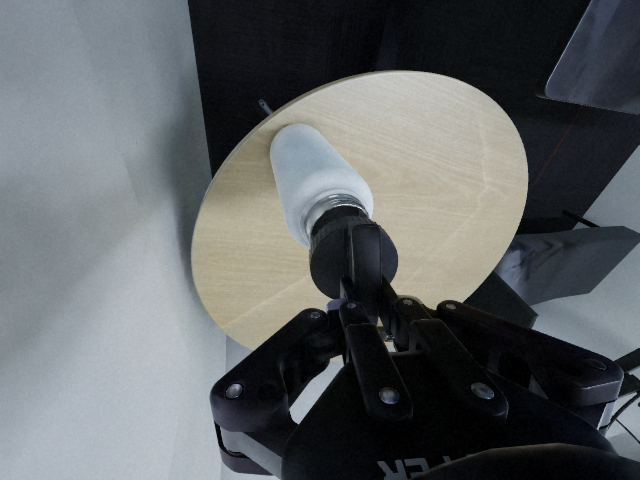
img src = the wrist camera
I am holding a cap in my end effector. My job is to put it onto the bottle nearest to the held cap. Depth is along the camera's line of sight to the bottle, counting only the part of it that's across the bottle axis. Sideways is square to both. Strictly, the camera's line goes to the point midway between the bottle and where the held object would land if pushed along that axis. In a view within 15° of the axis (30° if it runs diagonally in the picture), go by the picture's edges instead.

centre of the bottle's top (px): [340, 233]
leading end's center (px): [350, 254]
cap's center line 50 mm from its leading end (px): [362, 289]
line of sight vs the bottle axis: 38°
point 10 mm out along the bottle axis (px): [344, 239]
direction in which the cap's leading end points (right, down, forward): [-0.06, -0.41, 0.91]
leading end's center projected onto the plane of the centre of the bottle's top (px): [342, 240]
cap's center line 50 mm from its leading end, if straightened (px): [373, 299]
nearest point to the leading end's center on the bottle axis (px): [348, 246]
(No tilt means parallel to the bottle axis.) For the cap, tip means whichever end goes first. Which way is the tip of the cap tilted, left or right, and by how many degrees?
Right, 4 degrees
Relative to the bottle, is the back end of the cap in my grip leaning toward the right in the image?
No
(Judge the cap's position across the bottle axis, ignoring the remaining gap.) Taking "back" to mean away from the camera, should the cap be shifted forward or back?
forward
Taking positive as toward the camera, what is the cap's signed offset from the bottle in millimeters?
-8.4 mm
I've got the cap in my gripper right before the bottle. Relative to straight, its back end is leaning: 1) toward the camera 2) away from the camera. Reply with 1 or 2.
1
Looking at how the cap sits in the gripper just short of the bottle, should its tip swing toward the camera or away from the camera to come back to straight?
Its tip should swing 15° toward the camera.
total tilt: 15°
